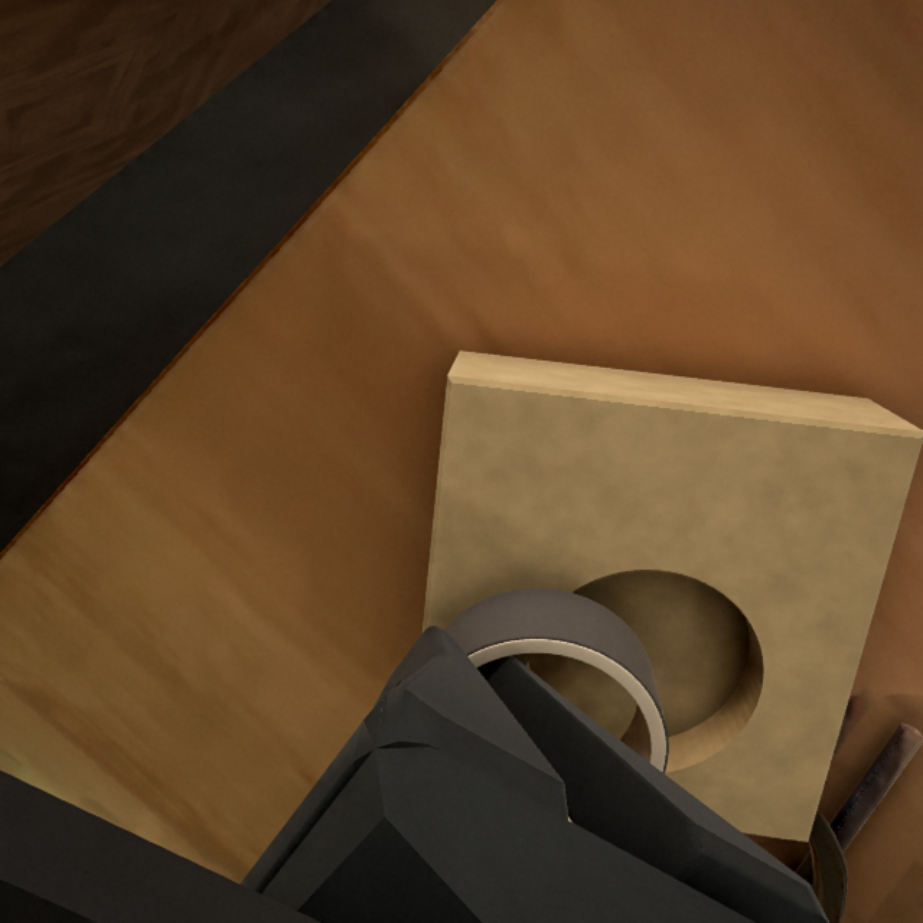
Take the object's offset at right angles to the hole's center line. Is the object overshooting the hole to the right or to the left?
left
